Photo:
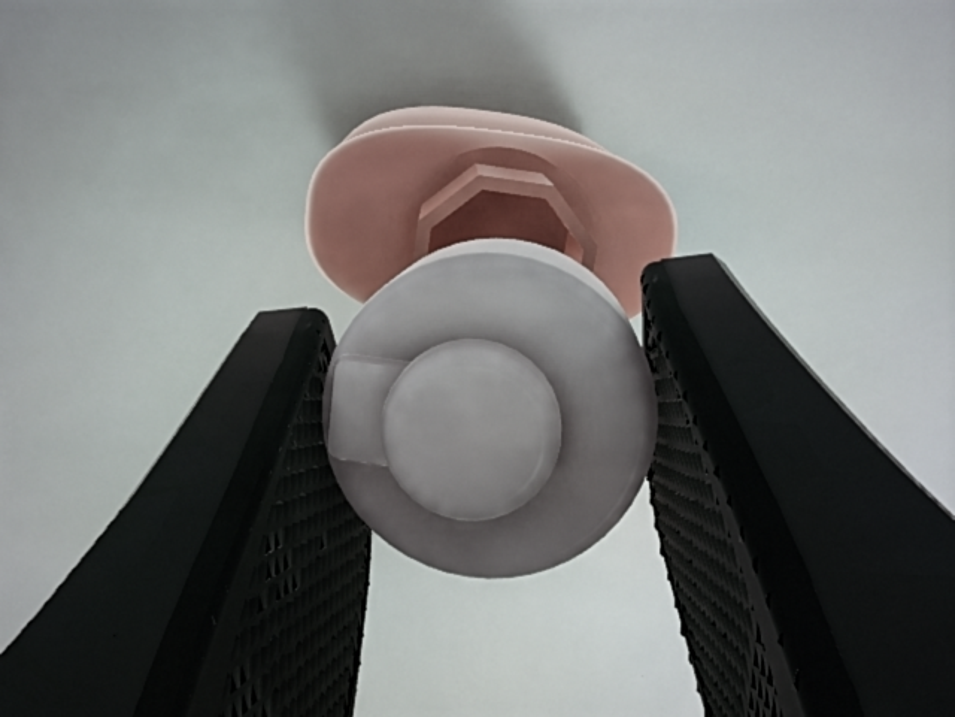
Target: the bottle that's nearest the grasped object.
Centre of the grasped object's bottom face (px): (497, 380)
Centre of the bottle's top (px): (503, 269)
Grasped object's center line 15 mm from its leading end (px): (486, 427)
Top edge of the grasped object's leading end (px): (499, 236)
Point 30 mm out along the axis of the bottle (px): (524, 347)
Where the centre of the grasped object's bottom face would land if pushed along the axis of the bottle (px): (490, 330)
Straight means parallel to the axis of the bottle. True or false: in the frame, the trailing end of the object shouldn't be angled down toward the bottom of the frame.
False
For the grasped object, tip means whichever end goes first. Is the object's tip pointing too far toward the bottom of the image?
Yes
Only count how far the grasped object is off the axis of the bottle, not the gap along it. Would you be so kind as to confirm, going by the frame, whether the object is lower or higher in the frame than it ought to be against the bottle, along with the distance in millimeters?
Lower, 6.6 mm
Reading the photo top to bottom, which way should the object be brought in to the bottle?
Toward the top
